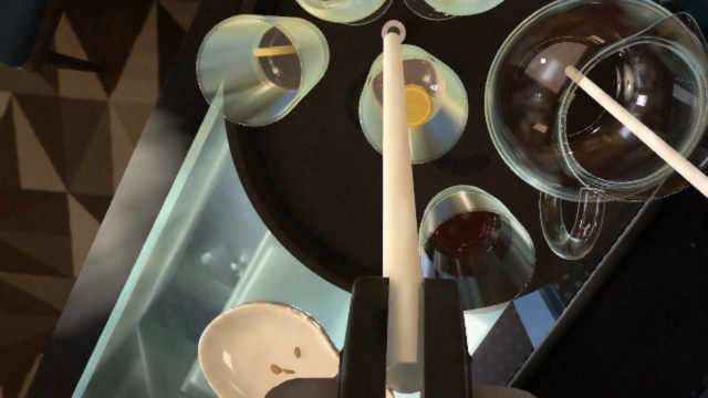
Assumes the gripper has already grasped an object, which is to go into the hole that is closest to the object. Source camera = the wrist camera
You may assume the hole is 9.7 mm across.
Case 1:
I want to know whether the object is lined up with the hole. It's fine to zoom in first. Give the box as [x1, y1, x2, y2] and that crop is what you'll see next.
[330, 0, 450, 120]
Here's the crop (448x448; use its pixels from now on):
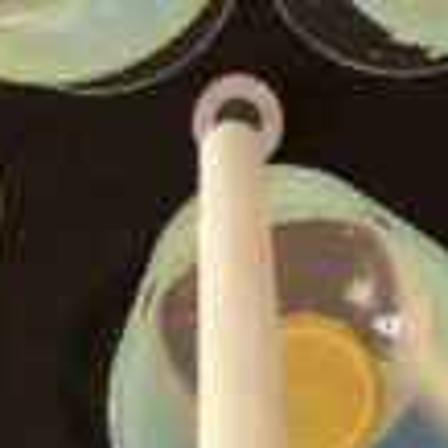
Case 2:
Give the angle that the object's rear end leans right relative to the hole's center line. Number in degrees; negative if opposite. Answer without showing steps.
+1
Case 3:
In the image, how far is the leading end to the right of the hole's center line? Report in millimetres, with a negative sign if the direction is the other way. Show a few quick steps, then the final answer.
Leading end at (232, 152), hole at (237, 123)
Gap along the axis ≈ 150.4 mm
Pushed straight in, it lands at (234, 120)
Its miss has a component of 4.0 px left
Scale that way ≈ 5.26 px/mm
Offset = 4.0 / 5.26 = 0.8 mm
Final answer: -0.8
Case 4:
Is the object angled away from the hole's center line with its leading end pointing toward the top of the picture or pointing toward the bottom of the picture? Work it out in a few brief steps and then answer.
Leading end at (232, 152)
50 mm back along its center line: (237, 287)
If it were straight, that would be at (230, 172)
The difference has a component of 115.6 px toward the bottom of the picture
At about 9.87 px/mm, that's 115.6 / 9.87 = 11.7 mm
Its rear end leans asin(11.7 / 50) = 14° that way, so its leading end points toward the top of the picture
Final answer: Up
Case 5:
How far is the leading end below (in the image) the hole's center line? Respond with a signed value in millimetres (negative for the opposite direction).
-0.5
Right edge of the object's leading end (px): (264, 152)
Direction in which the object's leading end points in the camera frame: [0.04, -0.51, 0.86]
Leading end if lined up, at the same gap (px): (238, 156)
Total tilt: 14°
